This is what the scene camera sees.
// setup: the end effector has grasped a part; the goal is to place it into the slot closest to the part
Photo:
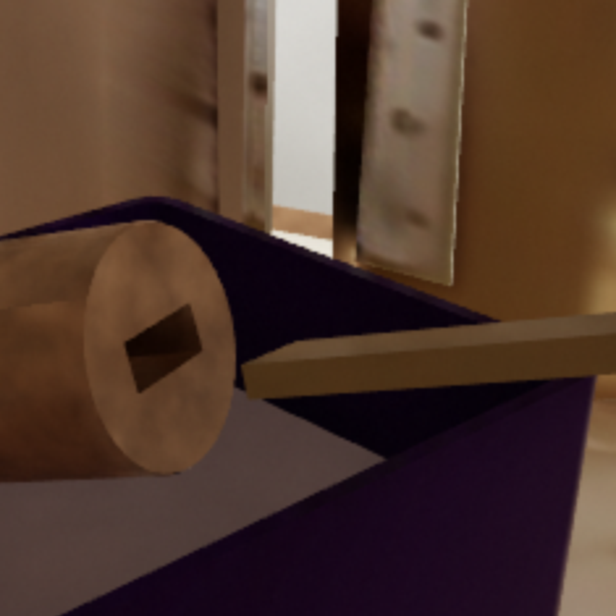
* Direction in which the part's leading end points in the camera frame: [-0.85, 0.10, 0.51]
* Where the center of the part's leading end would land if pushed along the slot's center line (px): (160, 378)

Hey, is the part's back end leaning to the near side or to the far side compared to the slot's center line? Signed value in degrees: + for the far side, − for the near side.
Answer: -1

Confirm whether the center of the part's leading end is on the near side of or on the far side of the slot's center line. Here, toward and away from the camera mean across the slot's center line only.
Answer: Near side

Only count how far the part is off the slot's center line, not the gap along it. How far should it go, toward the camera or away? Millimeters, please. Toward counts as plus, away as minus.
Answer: -1.0 mm
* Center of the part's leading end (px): (273, 369)

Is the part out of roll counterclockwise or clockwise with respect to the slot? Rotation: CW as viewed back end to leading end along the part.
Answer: Clockwise

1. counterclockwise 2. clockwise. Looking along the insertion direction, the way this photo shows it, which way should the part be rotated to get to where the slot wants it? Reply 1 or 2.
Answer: 1
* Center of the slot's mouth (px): (164, 347)
